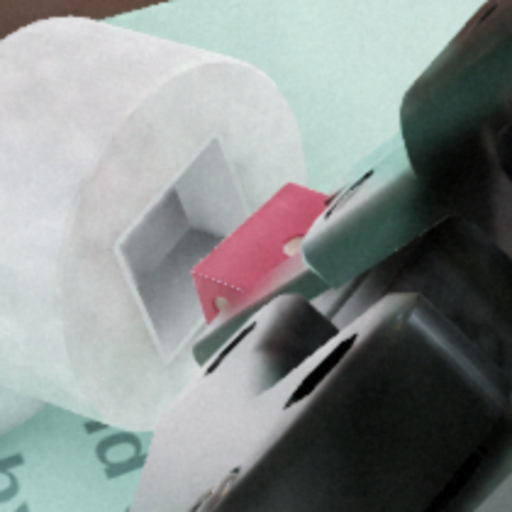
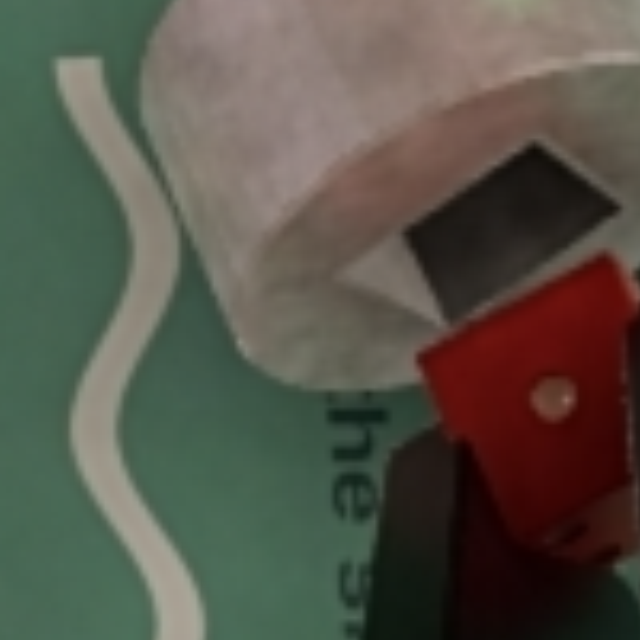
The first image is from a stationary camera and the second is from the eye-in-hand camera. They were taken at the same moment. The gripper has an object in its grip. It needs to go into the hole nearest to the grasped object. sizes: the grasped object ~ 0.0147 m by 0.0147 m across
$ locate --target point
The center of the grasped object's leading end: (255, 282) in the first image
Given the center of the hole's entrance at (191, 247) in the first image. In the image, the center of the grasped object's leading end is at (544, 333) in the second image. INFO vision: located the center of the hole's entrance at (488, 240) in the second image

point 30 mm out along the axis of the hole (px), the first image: (450, 330)
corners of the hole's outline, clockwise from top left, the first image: (216, 134), (259, 248), (167, 359), (118, 245)
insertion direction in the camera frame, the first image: [-0.84, -0.24, 0.48]
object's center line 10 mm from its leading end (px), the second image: (604, 458)
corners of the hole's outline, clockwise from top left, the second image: (342, 273), (534, 139), (624, 208), (448, 329)
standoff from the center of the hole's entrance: 7.2 mm
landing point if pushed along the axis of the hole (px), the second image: (499, 249)
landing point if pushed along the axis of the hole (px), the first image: (196, 263)

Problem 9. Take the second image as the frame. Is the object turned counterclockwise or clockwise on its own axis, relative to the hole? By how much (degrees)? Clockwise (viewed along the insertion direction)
clockwise, 6°

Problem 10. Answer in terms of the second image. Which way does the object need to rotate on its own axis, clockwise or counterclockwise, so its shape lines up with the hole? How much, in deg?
counterclockwise, 6°

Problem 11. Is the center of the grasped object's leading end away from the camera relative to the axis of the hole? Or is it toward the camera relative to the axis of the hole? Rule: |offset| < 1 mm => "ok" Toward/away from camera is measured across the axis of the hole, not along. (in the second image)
away

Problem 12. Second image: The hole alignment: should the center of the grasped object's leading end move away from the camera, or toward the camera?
toward

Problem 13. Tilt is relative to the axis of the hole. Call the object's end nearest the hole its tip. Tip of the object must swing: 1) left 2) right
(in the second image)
1

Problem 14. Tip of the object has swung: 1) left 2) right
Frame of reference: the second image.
2

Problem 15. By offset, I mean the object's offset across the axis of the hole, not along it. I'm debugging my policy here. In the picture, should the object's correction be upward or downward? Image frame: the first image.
Upward

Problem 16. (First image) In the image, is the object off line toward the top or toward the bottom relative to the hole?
Toward the bottom
